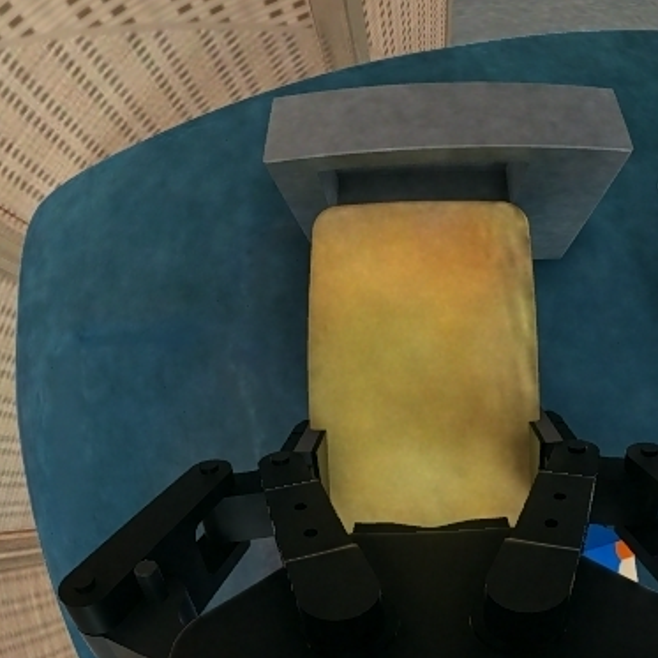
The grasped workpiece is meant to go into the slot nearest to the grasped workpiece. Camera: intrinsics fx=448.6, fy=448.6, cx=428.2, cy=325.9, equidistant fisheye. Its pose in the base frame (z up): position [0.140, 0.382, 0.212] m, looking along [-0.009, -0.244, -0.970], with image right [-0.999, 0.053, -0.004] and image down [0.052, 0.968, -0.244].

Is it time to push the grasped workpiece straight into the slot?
Not yet. Swing the grasped workpiece's back end 5 deg toward the viewer, pivoting on its leading end. Move the grasped workpiece 0.002 m to the right. Then push it straight in.

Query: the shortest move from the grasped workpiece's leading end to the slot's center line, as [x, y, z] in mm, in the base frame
[-2.2, 0.0, 0.2]

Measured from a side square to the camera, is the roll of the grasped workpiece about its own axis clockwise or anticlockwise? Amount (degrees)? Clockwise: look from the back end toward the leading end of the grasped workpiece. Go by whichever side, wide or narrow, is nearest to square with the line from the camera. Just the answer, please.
0 deg

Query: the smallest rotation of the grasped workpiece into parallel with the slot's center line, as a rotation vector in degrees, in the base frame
[5, 0, 1]

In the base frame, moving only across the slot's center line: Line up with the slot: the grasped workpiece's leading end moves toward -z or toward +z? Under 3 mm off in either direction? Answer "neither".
neither
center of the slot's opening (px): [423, 190]
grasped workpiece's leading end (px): [418, 218]
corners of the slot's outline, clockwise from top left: [314, 171], [529, 161], [512, 209], [334, 218]
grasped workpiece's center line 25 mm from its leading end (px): [420, 287]
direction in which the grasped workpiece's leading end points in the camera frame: [-0.04, -0.99, 0.15]
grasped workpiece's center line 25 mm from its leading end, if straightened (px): [421, 285]
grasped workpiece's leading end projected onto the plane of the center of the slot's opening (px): [417, 190]
